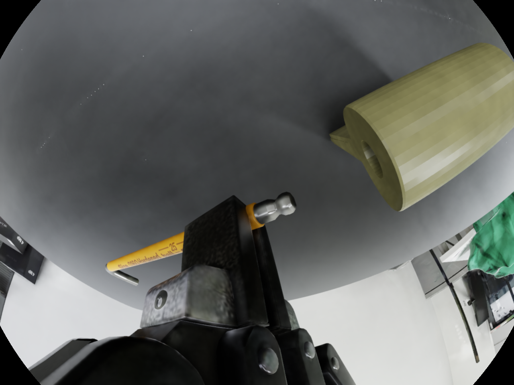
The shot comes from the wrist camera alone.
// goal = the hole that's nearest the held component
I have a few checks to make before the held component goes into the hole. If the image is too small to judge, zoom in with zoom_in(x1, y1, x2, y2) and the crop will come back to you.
zoom_in(220, 100, 420, 300)
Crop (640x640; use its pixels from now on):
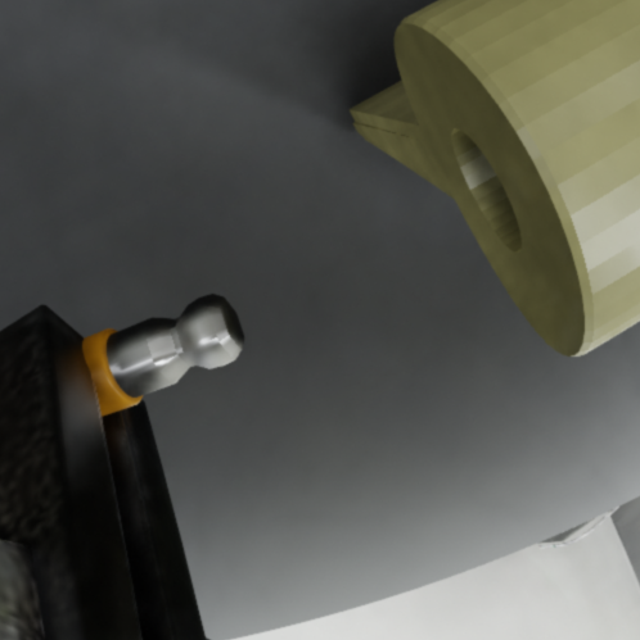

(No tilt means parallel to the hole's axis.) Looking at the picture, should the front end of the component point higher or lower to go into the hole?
higher

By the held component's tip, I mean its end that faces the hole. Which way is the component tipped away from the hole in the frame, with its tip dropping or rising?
dropping

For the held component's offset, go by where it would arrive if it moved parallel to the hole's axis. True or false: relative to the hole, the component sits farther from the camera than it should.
True

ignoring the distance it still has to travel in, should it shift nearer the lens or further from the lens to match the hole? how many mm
nearer the lens, 3.3 mm

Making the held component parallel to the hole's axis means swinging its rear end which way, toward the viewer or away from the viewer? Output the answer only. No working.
Toward

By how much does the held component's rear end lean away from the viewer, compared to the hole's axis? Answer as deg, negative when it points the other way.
4

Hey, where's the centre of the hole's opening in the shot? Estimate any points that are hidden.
[486, 190]

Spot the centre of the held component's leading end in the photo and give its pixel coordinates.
[233, 322]

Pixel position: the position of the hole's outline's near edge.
[501, 182]

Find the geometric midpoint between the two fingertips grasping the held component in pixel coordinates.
[15, 395]

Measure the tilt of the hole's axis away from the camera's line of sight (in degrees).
77

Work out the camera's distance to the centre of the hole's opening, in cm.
5.3 cm

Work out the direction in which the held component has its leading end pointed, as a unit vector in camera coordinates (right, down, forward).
[0.83, -0.37, -0.41]

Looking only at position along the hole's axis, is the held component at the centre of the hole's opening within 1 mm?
No

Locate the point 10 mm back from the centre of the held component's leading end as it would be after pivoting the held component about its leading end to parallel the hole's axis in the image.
[138, 370]

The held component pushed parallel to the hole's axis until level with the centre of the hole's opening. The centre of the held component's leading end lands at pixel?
[477, 192]

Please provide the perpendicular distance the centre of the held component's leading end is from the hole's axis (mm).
3.3
